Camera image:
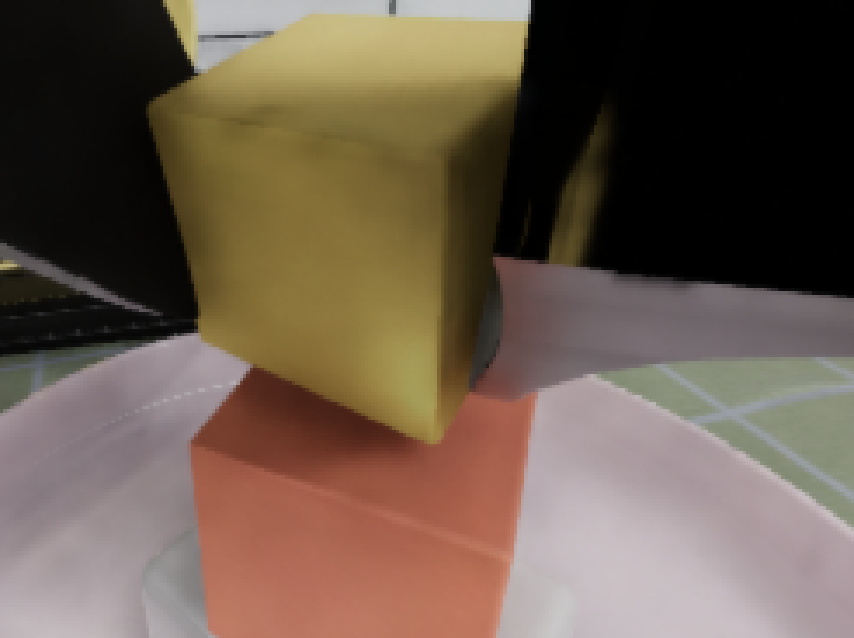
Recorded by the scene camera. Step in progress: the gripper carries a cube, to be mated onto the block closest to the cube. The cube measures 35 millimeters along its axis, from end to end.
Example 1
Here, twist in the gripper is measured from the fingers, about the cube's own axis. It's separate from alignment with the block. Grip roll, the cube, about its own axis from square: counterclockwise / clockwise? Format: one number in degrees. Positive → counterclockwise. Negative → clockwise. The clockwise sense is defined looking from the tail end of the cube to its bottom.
-11

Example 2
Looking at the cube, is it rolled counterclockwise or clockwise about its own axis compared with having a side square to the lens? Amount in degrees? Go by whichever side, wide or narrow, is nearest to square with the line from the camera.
30° clockwise

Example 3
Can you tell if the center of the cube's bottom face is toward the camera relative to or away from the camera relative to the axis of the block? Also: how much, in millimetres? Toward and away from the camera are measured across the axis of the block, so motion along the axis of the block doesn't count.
10.9 mm away

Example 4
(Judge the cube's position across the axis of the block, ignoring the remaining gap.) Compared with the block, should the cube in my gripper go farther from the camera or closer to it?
It should go closer to the camera.

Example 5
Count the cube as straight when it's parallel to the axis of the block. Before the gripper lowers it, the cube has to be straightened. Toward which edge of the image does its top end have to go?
Right

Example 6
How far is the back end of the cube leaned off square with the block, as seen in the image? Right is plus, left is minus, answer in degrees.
-4°

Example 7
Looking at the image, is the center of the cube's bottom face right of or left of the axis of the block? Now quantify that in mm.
1.6 mm left

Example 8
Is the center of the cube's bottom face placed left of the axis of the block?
Yes

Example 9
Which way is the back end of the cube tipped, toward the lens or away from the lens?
Toward the lens

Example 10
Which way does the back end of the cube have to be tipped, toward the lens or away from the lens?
Away from the lens

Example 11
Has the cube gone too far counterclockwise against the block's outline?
No

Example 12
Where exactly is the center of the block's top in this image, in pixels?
(377, 395)

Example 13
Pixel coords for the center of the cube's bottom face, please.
(369, 310)

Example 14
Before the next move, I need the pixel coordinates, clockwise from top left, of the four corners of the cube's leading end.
(198, 343), (328, 221), (540, 277), (436, 453)

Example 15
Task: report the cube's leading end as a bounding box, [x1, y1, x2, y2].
[198, 221, 540, 453]

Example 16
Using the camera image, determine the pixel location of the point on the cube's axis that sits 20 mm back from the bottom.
(365, 182)

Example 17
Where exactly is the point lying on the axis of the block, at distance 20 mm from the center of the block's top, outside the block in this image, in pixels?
(386, 251)

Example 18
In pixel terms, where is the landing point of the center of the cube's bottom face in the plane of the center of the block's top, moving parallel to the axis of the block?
(367, 346)

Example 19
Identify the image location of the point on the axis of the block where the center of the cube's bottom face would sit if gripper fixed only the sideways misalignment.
(380, 356)
